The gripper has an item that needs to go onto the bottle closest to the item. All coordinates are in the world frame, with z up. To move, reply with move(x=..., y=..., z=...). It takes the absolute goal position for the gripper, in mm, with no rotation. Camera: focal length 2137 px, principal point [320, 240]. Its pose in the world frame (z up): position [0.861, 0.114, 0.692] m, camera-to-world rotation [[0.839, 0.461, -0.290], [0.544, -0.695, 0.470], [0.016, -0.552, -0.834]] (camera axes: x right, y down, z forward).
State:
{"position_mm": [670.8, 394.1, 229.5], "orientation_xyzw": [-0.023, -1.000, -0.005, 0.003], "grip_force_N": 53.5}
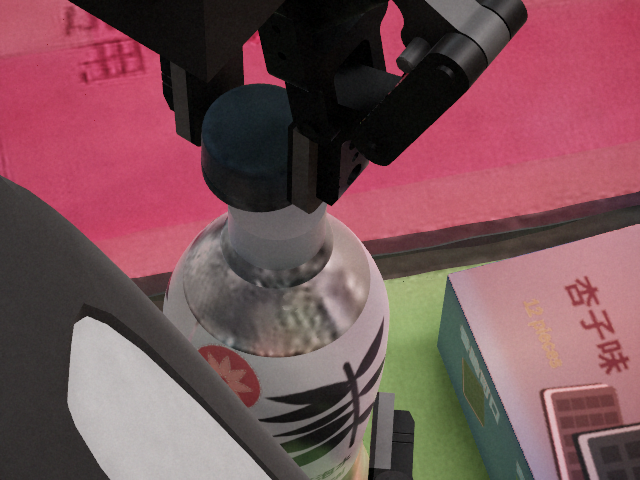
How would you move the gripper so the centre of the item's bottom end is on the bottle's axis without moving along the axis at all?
move(x=679.3, y=390.0, z=229.5)

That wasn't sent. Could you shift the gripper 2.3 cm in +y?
move(x=670.8, y=417.1, z=229.5)
